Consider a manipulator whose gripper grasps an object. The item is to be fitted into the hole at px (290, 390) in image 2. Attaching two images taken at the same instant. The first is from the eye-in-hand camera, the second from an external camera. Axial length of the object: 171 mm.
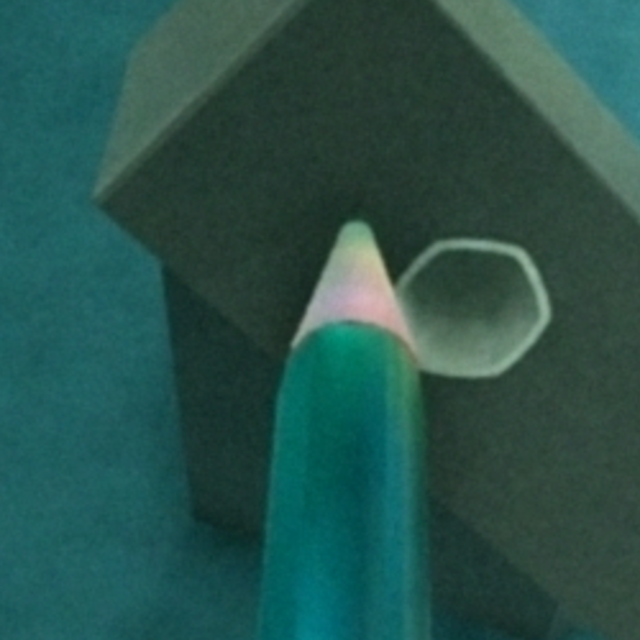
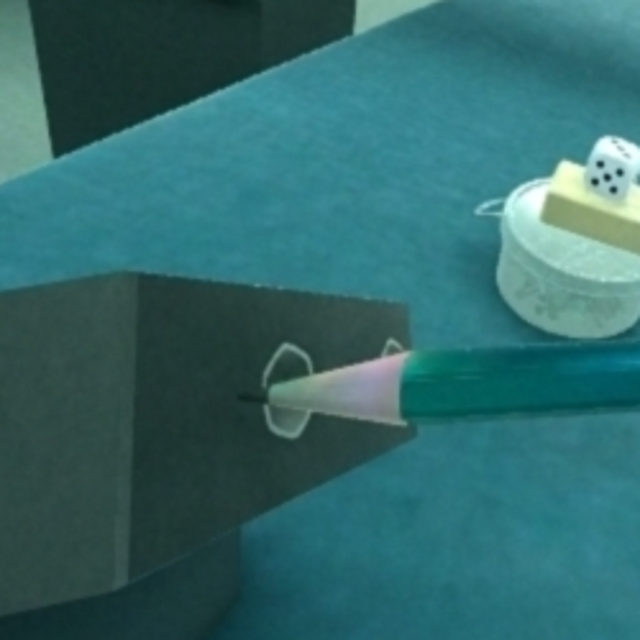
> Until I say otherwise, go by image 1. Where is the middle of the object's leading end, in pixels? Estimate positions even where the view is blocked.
(356, 205)
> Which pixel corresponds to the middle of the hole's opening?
(468, 310)
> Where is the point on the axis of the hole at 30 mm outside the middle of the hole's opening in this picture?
(538, 627)
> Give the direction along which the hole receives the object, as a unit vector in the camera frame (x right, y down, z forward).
[-0.02, -0.56, 0.83]
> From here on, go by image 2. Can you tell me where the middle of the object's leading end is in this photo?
(238, 396)
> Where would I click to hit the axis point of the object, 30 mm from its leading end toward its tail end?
(558, 379)
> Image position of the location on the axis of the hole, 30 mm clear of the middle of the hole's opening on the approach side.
(556, 339)
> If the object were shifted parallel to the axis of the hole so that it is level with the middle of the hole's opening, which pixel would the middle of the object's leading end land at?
(226, 399)
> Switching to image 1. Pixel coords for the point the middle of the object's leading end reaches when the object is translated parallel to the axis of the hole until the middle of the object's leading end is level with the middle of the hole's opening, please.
(356, 197)
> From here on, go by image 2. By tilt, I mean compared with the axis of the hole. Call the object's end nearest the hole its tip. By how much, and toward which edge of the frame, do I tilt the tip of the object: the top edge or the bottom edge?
8.4° toward the bottom edge
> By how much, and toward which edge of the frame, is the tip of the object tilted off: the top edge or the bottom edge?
8.4° toward the top edge
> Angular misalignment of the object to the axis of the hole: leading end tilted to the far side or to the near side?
Near side
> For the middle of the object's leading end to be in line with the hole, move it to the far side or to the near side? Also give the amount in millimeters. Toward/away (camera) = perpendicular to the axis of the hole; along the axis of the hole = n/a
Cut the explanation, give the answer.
Far side, 10.7 mm
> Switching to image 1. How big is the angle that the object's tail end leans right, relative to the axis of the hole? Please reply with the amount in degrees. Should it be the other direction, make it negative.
-4.7
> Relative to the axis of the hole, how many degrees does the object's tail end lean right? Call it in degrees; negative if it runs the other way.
-4.7
